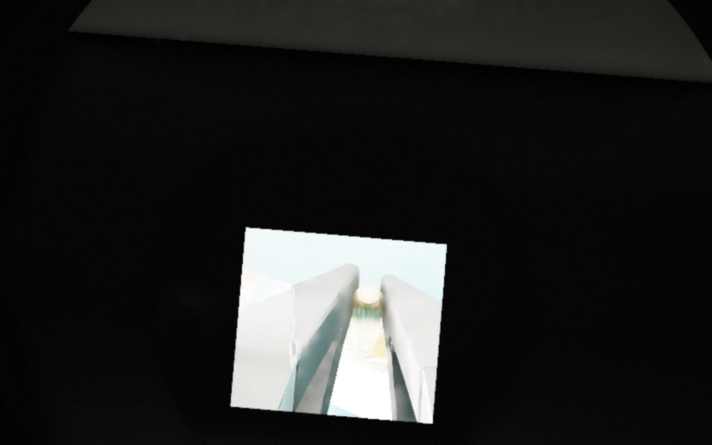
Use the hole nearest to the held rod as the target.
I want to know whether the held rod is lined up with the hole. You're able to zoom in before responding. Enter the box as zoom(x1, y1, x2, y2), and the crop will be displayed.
zoom(320, 280, 420, 380)
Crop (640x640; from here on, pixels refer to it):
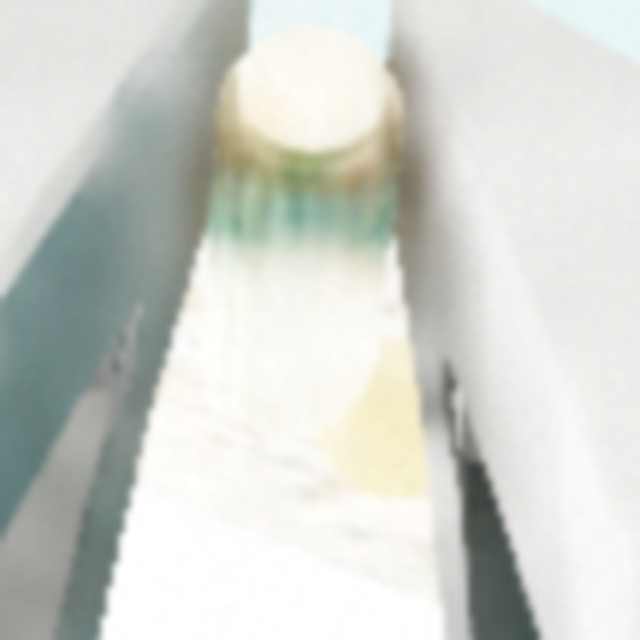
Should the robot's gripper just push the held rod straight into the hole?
No. Tilt the held rod's top 12° left, pivoting on its leading end. Shift the held rod 4.4 mm right and 2.0 mm toward the camera. Then slide it straight in.
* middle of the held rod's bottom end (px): (285, 378)
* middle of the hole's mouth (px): (403, 417)
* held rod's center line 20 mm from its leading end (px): (307, 145)
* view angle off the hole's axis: 27°
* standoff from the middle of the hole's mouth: 3.6 mm
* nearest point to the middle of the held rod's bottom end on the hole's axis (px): (392, 382)
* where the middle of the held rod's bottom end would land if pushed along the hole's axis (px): (298, 413)
